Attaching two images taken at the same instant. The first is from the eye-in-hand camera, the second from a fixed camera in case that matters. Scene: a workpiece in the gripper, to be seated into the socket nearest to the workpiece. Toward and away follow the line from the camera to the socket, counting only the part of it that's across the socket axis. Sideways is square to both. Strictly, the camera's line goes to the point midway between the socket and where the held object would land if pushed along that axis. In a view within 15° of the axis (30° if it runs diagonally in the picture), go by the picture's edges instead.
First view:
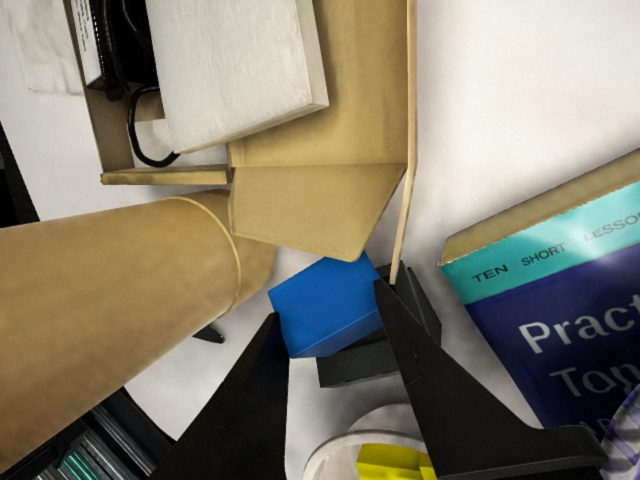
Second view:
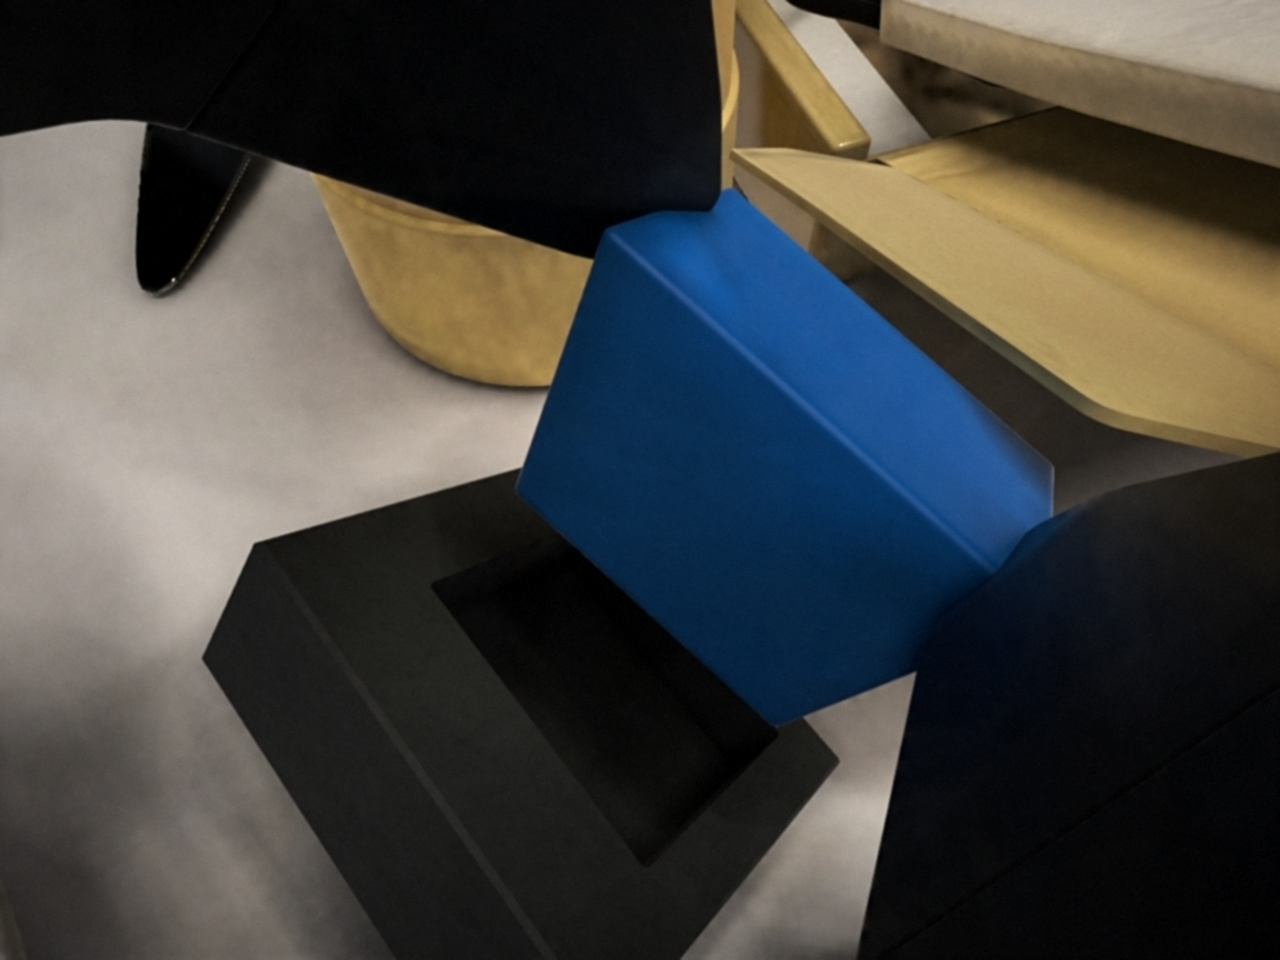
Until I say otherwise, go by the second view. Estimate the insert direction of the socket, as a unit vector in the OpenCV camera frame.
[-0.52, 0.66, 0.54]
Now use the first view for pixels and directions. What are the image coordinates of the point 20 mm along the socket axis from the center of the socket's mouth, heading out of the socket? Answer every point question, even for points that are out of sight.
(352, 305)
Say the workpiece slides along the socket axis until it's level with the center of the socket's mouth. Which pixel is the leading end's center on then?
(359, 317)
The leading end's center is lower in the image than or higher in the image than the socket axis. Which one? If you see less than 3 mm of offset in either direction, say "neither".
neither
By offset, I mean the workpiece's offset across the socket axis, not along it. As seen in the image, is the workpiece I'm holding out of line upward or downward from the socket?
downward
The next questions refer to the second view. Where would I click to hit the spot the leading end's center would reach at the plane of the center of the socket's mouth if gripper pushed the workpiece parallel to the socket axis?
(595, 653)
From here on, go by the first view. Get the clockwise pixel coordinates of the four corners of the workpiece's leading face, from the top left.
(303, 298), (361, 264), (393, 320), (328, 357)
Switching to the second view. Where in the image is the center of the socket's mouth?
(616, 664)
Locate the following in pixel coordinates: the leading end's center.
(698, 538)
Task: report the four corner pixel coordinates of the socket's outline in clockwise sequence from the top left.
(427, 583), (596, 517), (780, 734), (645, 870)
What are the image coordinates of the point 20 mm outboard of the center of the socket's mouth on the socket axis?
(701, 573)
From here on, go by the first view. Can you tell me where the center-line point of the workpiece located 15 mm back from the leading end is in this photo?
(335, 302)
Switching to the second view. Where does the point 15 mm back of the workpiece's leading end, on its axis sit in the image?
(777, 454)
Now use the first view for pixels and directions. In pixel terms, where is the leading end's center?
(345, 308)
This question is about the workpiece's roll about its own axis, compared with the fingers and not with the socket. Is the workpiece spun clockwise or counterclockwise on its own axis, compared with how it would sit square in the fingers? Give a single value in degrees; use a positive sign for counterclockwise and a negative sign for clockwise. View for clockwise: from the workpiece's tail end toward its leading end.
13
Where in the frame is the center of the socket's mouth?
(363, 313)
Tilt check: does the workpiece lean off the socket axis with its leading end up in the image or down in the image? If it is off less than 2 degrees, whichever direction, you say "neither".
neither
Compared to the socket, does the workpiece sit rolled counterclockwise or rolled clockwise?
Counterclockwise
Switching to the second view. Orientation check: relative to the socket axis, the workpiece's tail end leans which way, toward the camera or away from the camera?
Toward
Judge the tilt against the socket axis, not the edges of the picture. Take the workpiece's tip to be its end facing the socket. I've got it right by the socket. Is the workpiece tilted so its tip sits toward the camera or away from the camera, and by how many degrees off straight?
Tip away from the camera, 2°
